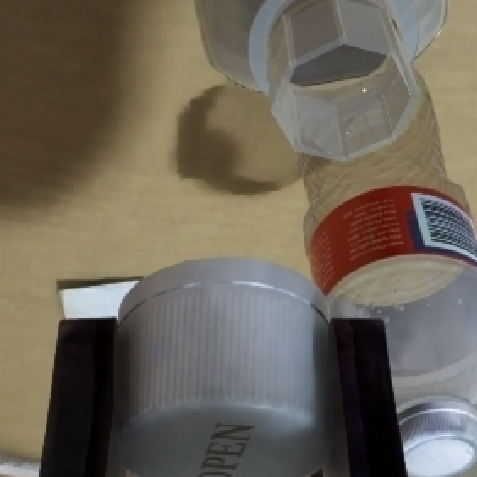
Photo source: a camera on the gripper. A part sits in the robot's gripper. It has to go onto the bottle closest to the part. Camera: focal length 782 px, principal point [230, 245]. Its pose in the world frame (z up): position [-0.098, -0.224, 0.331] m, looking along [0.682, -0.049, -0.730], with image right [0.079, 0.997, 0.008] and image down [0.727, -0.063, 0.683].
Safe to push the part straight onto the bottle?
Not yet. Tilt the part's back end 9° toward the viewer, pivoting on its leading end. Move the part 22.6 mm to the right and 9.2 mm toward the viewer. Then slide it straight on.
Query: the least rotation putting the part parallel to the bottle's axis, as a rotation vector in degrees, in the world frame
[-1, -9, 0]
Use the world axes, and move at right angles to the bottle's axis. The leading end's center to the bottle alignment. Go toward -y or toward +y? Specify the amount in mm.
22.1 mm +y
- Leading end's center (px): [224, 319]
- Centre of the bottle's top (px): [345, 103]
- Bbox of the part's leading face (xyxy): [118, 256, 328, 370]
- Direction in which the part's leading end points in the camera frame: [0.00, -0.79, 0.61]
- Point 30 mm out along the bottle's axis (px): [368, 216]
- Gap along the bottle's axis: 39.4 mm
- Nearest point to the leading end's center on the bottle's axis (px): [378, 260]
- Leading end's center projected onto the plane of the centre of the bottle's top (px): [223, 159]
